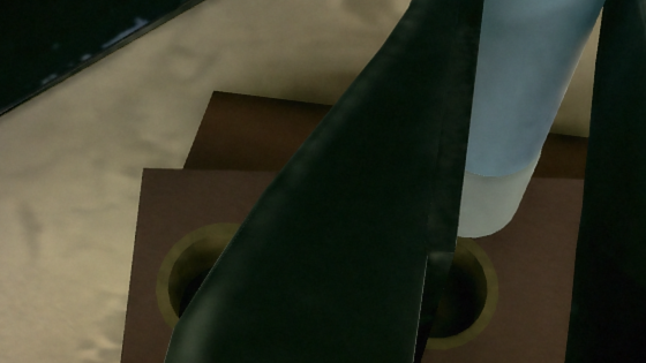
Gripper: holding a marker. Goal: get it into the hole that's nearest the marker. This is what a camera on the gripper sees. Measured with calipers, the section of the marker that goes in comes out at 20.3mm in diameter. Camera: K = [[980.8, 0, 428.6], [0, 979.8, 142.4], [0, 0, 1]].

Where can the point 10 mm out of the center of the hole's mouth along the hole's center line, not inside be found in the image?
(440, 272)

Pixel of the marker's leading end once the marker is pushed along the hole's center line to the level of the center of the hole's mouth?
(448, 245)

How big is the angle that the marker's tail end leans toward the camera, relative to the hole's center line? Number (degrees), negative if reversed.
-5

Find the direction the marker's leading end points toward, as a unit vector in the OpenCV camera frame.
[-0.12, 0.51, 0.85]

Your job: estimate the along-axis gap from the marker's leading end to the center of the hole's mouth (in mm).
29

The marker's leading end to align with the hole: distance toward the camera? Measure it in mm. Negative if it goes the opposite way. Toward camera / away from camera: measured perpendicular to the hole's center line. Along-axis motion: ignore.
10

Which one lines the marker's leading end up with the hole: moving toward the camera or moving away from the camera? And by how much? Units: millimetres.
10 mm toward

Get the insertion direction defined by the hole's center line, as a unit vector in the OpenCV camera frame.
[-0.11, 0.44, 0.89]

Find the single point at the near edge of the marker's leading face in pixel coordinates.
(451, 237)

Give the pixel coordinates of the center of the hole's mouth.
(435, 286)

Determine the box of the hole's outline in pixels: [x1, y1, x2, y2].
[382, 237, 487, 338]

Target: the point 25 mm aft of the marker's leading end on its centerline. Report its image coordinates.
(488, 130)

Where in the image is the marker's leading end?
(466, 195)
